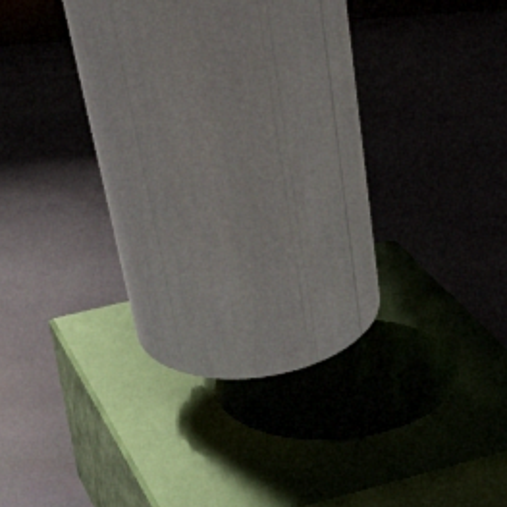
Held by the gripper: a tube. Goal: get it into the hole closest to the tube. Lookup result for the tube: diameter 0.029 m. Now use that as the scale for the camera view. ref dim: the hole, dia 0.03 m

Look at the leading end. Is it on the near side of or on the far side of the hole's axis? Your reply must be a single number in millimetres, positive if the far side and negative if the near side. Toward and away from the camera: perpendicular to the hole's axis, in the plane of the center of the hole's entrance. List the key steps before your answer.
Leading end at (257, 310), hole at (336, 375)
Gap along the axis ≈ 10.6 mm
Pushed straight in, it lands at (266, 388)
Its miss has a component of 6.3 px to the near side
Scale that way ≈ 4.02 px/mm
Offset = 6.3 / 4.02 = 1.6 mm
So: -1.6

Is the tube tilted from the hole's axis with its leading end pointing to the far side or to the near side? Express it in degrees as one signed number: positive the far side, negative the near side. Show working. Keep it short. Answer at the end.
Leading end at (257, 310)
30 mm back along its center line: (217, 69)
If it were straight, that would be at (229, 61)
The difference has a component of 6.0 px to the near side
At about 3.14 px/mm, that's 6.0 / 3.14 = 1.9 mm
Its rear end leans asin(1.9 / 30) = 4° that way, so its leading end points to the far side
So: 4

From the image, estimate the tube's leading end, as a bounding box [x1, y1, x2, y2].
[136, 249, 378, 379]

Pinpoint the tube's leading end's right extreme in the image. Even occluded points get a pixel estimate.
(379, 294)

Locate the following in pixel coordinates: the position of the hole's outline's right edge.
(458, 364)

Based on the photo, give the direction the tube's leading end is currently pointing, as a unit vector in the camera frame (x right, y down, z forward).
[0.10, 0.77, 0.63]
